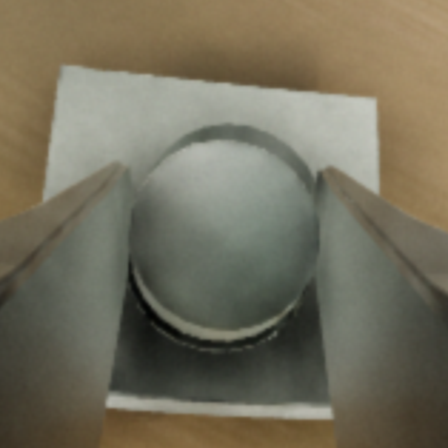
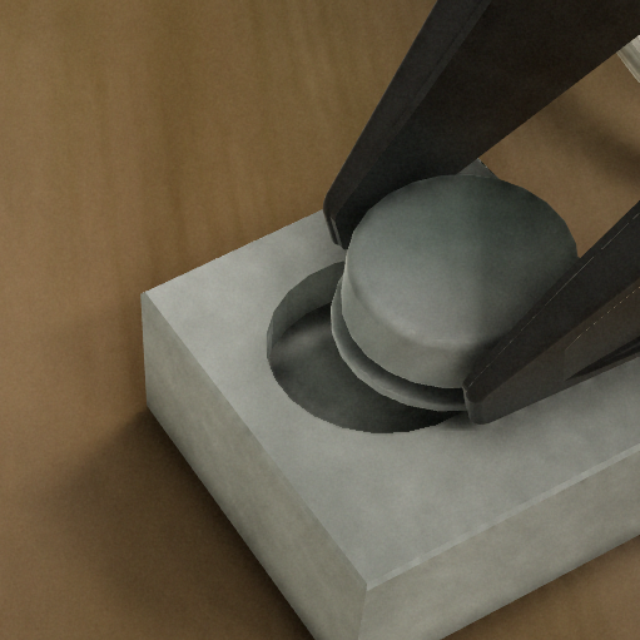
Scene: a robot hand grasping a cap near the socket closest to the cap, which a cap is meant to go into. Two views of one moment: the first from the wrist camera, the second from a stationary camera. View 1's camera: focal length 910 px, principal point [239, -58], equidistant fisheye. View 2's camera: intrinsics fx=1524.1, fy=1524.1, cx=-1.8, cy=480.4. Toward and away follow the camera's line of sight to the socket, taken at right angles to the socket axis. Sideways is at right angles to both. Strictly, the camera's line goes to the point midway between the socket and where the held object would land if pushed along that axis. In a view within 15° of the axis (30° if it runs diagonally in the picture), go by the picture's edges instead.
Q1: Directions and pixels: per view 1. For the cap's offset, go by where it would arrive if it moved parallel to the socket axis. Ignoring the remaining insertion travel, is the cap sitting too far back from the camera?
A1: No.
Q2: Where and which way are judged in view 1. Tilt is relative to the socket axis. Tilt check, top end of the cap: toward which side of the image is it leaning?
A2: Left
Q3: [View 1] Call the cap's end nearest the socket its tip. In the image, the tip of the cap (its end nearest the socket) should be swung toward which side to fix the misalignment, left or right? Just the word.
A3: left
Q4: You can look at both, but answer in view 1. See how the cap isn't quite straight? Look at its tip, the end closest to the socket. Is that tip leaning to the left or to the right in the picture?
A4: Right
